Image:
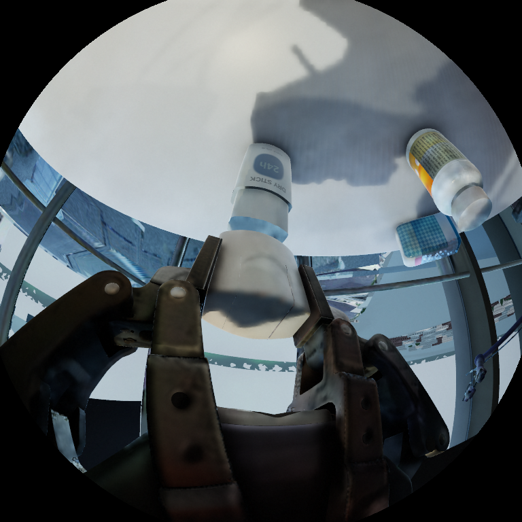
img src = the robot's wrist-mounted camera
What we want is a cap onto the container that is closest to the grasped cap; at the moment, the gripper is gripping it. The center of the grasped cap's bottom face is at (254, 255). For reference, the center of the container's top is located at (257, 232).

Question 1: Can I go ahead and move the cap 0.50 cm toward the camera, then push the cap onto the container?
Not yet. That move goes the wrong way. Swing the cap's rear end 4° left and 26° away from the camera, pivoting on its leading end. Shift the cap 0.50 cm away from the camera. Then push it straight on.
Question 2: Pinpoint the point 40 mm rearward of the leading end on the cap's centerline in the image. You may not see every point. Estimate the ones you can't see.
(254, 309)
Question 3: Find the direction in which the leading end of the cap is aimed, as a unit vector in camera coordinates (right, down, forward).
[-0.03, -0.57, 0.82]
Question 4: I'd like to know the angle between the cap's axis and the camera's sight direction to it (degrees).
33°
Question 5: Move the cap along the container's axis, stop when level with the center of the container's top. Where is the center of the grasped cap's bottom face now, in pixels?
(257, 227)
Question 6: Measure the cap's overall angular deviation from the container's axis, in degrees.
26°
